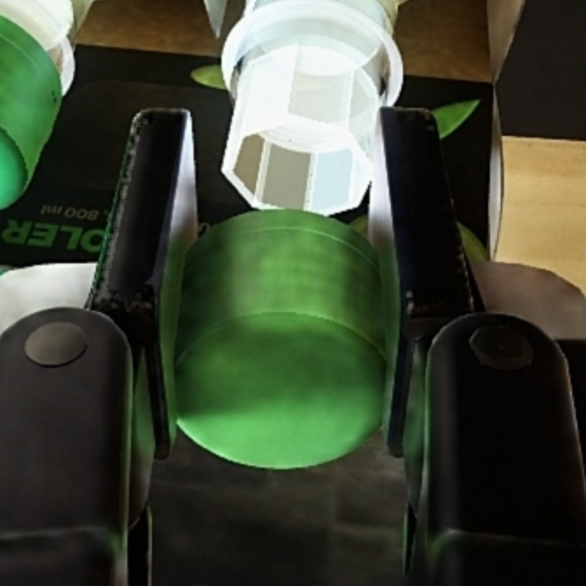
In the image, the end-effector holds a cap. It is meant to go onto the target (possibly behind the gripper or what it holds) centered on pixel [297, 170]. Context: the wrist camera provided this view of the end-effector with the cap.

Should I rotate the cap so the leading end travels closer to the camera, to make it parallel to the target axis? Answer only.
Yes

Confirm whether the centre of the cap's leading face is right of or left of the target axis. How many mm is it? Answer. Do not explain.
Right, 0.3 mm

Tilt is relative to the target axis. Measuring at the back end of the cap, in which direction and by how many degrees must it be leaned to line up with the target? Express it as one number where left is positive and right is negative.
+5°

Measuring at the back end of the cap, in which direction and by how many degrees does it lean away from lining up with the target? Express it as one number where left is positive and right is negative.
-5°
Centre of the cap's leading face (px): (282, 292)
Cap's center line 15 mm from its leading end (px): (280, 384)
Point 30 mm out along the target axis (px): (270, 361)
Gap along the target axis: 19.9 mm
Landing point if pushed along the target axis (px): (299, 172)
